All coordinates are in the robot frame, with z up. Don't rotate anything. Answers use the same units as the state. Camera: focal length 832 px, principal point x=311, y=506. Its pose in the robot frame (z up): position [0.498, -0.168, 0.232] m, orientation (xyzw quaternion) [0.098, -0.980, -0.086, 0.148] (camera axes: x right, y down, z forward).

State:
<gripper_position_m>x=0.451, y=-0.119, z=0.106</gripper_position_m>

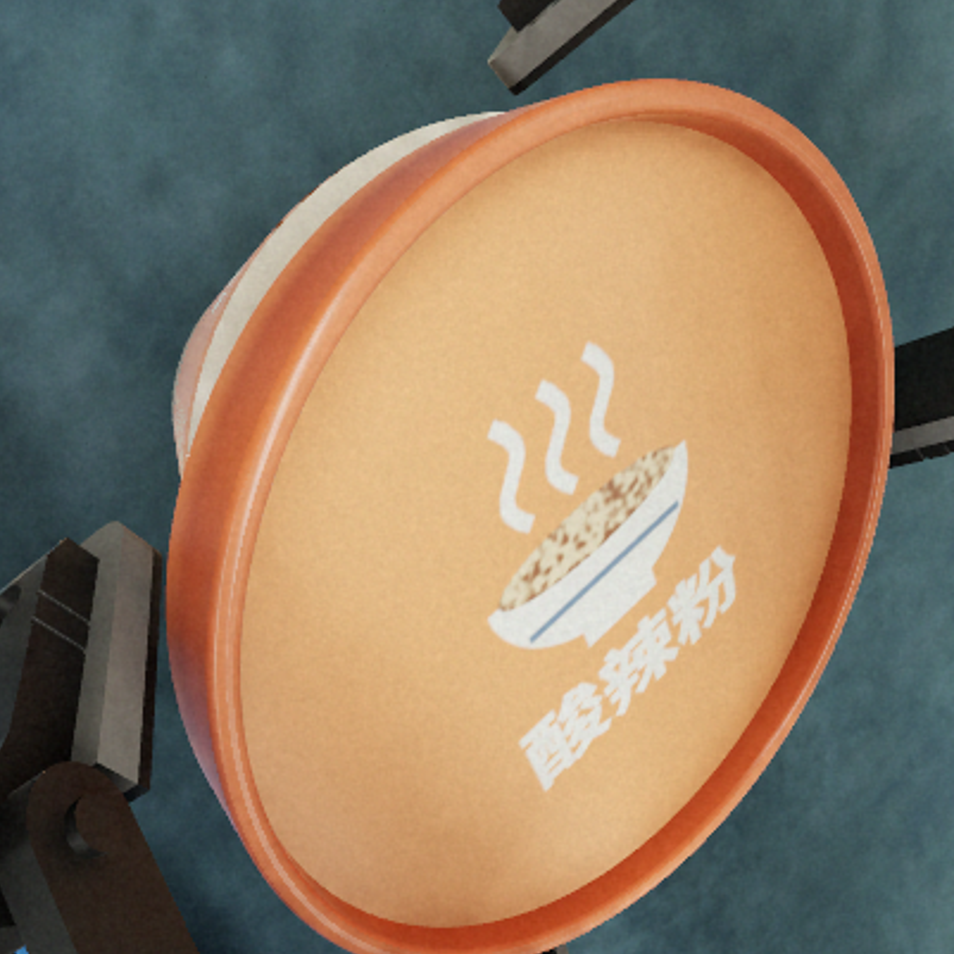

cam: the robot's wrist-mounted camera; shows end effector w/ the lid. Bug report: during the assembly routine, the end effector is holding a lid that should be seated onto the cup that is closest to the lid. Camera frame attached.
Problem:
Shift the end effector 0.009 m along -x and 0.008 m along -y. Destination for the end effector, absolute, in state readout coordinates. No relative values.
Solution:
x=0.442, y=-0.127, z=0.106
